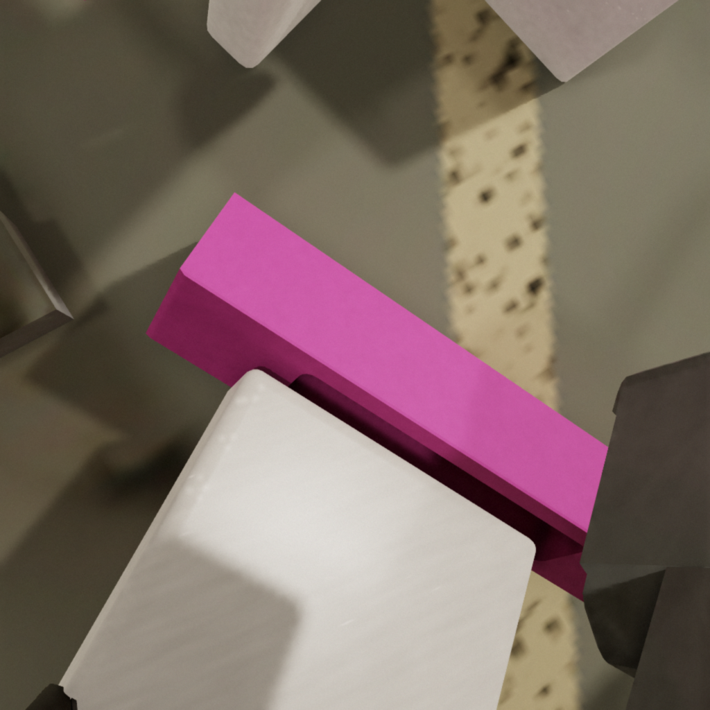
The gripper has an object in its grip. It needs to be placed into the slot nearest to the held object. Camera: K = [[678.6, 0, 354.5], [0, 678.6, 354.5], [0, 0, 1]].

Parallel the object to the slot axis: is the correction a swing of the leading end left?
Yes
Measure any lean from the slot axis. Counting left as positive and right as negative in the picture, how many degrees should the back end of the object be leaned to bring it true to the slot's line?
-2°
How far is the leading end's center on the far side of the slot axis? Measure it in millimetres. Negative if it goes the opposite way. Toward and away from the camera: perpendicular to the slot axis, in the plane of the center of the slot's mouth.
-3.4
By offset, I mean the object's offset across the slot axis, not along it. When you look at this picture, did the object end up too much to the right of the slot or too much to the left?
left
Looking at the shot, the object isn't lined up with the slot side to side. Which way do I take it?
Right
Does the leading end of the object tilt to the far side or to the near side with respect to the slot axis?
Near side
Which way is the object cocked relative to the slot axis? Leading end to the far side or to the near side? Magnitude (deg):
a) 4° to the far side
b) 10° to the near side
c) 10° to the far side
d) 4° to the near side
d
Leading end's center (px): (388, 464)
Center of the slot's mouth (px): (432, 476)
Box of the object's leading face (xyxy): [232, 362, 540, 548]
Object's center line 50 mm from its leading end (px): (305, 673)
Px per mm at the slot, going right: 4.1
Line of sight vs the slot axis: 62°
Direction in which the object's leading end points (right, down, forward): [0.37, -0.78, 0.51]
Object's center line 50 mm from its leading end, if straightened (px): (312, 673)
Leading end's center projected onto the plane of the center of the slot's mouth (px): (392, 454)
